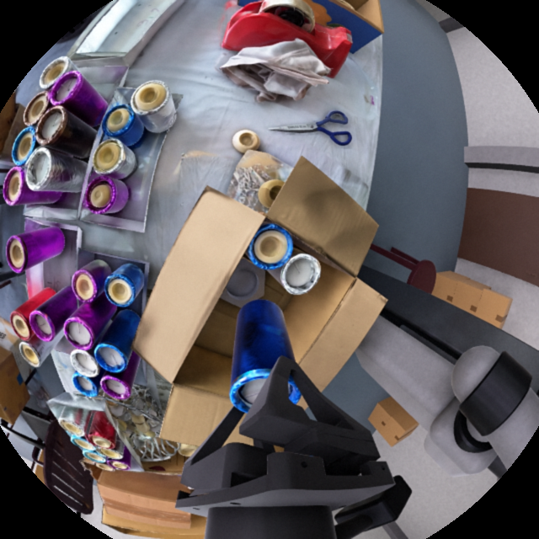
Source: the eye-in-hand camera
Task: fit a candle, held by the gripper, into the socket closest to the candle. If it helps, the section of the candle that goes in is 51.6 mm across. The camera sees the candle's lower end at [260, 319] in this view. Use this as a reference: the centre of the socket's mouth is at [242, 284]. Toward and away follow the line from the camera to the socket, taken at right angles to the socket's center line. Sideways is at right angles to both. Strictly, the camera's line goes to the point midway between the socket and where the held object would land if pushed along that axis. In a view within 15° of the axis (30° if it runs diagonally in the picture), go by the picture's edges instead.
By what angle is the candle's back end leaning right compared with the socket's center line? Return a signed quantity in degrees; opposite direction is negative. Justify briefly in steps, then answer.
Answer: Leading end at [260, 319]
50 mm back along its center line: [262, 347]
If it were straight, that would be at [274, 345]
The difference has a component of 12.0 px left
At about 1.09 px/mm, that's 12.0 / 1.09 = 11.0 mm
Its back end leans asin(11.0 / 50) = 13° that way, so its leading end points right
So: -13
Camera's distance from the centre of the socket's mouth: 33.4 cm
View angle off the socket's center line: 23 degrees
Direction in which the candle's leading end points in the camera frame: [-0.07, -0.32, 0.95]
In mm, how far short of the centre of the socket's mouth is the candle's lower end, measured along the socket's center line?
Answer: Unclear at this size: roughly 79 to 114 mm. A closer look would help.
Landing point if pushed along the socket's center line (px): [242, 285]
